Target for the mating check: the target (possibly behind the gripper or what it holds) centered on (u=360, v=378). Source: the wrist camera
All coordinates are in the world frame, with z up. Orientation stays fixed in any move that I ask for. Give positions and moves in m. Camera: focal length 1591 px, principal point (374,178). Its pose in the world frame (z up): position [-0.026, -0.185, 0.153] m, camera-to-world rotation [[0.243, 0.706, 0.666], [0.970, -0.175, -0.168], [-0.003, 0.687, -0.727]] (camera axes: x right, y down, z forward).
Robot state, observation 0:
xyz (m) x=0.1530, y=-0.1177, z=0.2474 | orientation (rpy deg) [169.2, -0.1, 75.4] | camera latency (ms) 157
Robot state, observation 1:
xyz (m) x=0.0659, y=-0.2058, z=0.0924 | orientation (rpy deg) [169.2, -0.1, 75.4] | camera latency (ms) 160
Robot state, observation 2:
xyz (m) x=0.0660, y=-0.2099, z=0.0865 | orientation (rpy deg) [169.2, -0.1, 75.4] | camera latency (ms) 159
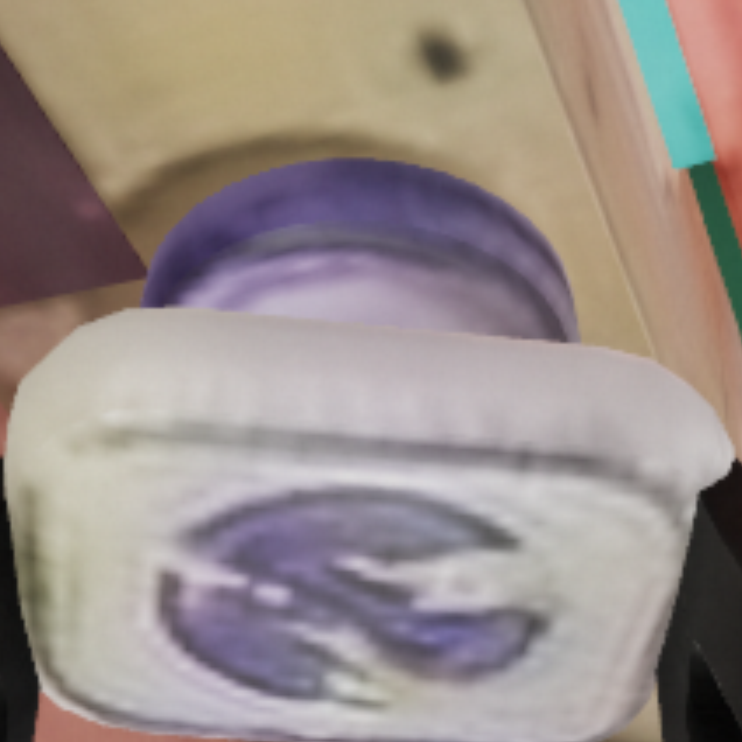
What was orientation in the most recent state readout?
[169.2, -0.1, 75.4]
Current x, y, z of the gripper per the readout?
x=0.0660, y=-0.2099, z=0.0865
